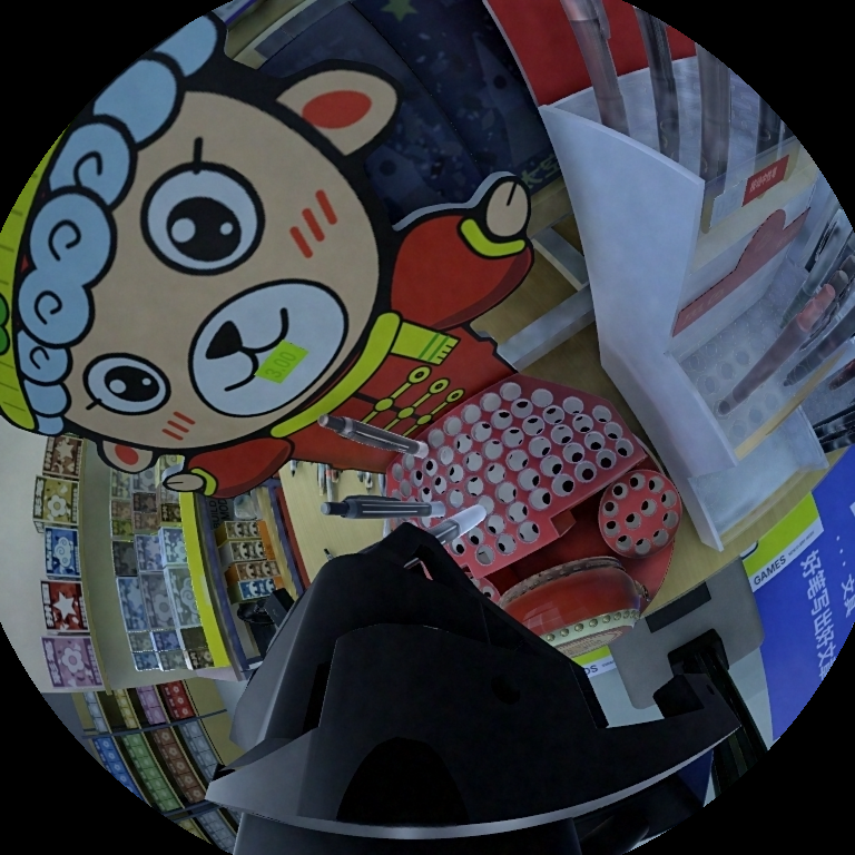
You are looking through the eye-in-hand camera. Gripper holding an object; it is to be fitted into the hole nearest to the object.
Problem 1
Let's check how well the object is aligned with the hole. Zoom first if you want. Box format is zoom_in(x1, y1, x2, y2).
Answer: zoom_in(420, 450, 540, 570)
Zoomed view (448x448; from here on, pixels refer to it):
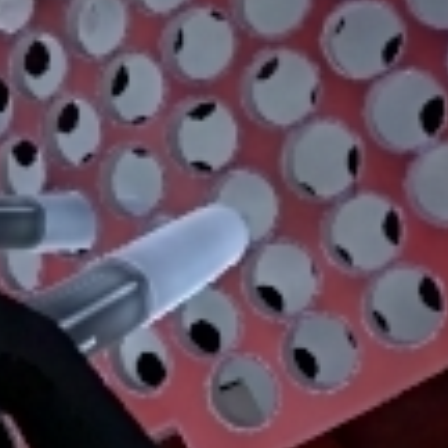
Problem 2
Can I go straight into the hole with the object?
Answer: Not yet. Tilt the object's rear end 7° toward the top of the picture and 3° to the far side, pivoting on its leading end. Shift the object 0.0024 m toward the top of the picture. Then slide it straight in.
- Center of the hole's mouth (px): (241, 207)
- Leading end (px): (241, 221)
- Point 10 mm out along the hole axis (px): (220, 209)
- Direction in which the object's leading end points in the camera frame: [0.44, 0.06, 0.89]
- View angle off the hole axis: 21°
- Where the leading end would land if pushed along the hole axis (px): (246, 220)
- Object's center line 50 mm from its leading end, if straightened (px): (110, 240)
